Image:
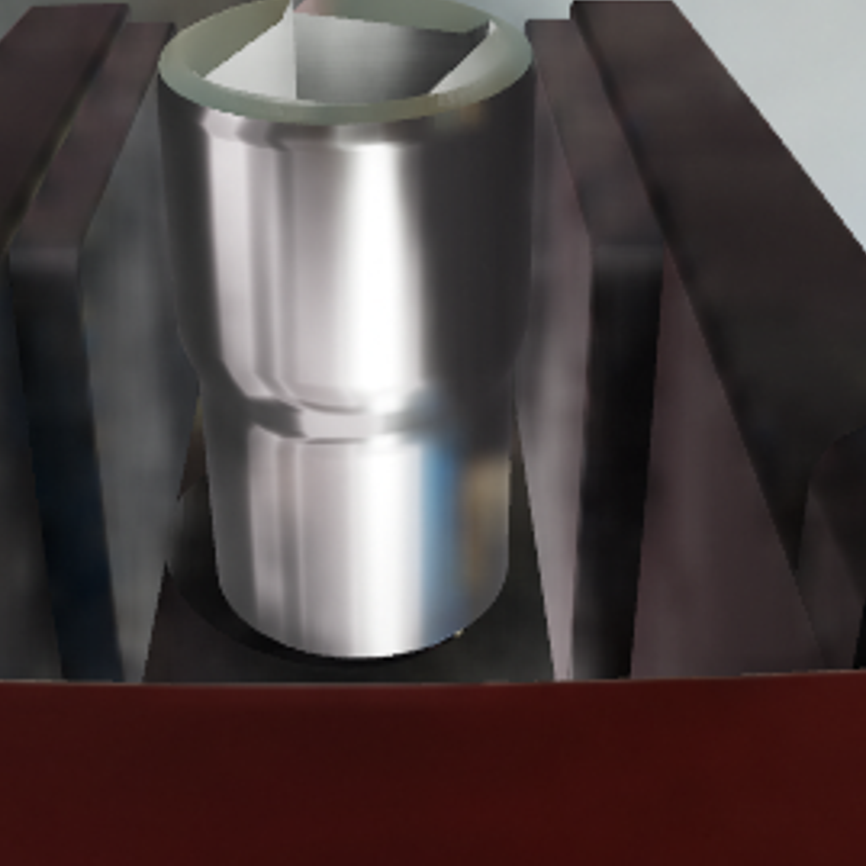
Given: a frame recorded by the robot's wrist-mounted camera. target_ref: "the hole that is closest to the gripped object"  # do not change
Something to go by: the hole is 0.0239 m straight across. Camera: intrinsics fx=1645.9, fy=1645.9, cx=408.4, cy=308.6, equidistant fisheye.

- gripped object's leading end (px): (362, 569)
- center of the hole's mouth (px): (330, 548)
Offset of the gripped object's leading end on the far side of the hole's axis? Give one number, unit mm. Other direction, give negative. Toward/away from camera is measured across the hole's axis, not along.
-5.3
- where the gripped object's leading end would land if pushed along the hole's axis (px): (357, 603)
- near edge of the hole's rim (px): (312, 665)
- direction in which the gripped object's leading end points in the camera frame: [0.01, 0.87, 0.49]
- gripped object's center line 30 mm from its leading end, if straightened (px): (420, 187)
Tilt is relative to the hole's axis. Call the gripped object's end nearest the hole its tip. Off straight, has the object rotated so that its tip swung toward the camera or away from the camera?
Toward the camera
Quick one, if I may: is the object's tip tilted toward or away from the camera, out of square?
Toward
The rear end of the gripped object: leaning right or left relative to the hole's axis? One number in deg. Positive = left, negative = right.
8.3
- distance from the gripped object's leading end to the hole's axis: 5.8 mm
